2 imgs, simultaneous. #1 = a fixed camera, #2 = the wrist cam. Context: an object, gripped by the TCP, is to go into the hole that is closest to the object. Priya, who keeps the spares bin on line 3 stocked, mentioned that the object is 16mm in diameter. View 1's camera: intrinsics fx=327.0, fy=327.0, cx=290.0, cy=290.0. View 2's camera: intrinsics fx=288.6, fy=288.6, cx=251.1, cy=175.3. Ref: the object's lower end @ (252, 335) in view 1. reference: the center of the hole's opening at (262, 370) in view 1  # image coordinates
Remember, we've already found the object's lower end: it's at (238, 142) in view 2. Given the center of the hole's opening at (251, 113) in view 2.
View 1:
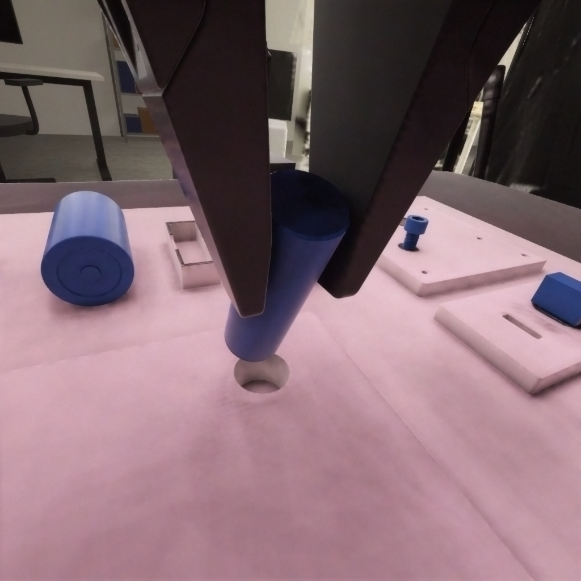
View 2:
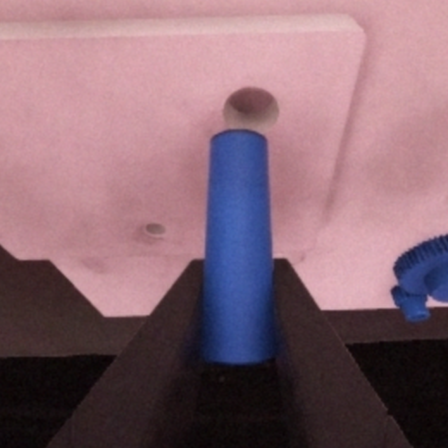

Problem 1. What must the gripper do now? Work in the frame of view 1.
Tilt the object's tail end 9 degrees left and 23 degrees to the far side, pivoting on its leading end. Move the object 3.4 mm right and 1.2 mm to the far side. Then slide it straight in.
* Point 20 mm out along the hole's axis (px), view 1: (266, 319)
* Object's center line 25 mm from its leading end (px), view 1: (271, 287)
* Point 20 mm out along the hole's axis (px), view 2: (252, 154)
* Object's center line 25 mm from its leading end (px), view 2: (238, 235)
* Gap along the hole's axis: 15.1 mm
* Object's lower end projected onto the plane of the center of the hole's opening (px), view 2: (239, 113)
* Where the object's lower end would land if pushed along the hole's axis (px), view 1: (250, 373)
